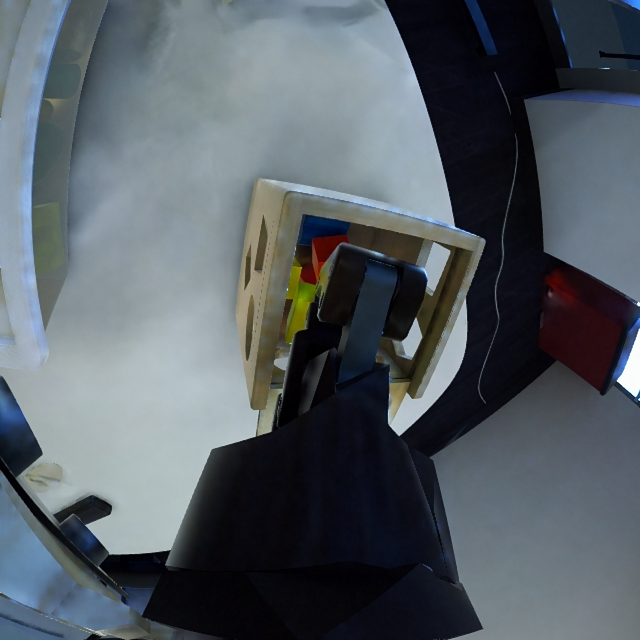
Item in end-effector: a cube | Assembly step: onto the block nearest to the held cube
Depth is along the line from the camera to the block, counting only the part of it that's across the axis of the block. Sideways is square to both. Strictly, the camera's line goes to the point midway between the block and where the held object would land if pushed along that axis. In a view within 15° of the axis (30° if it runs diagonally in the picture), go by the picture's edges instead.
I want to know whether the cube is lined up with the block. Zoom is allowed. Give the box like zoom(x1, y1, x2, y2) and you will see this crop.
zoom(230, 220, 380, 370)
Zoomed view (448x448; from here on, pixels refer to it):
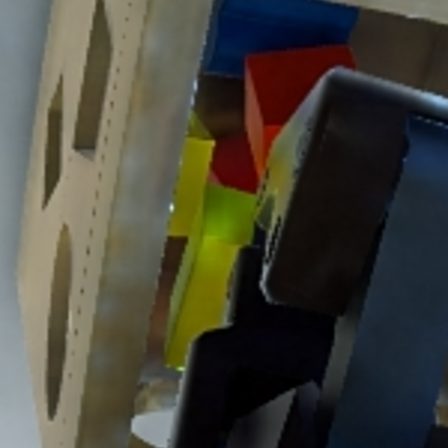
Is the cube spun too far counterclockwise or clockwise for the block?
Clockwise
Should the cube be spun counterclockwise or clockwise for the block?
Counterclockwise
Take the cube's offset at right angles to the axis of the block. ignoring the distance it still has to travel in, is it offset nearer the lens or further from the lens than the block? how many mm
further from the lens, 6.3 mm
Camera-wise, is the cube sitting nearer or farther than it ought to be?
farther
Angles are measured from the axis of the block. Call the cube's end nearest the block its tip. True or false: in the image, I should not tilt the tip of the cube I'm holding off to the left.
False
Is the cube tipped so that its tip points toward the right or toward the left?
Its tip points toward the right.
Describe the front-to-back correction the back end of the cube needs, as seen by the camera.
Leaning away from the camera
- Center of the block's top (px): [153, 185]
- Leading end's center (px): [251, 258]
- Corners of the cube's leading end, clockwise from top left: [205, 180], [336, 216], [294, 330], [170, 298]
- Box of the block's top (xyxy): [91, 128, 216, 239]
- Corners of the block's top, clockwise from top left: [106, 128], [216, 139], [196, 239], [91, 232]
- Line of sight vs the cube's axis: 25 degrees
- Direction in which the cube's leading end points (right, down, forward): [-0.04, -0.46, 0.89]
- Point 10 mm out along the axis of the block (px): [160, 200]
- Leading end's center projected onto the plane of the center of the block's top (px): [202, 182]
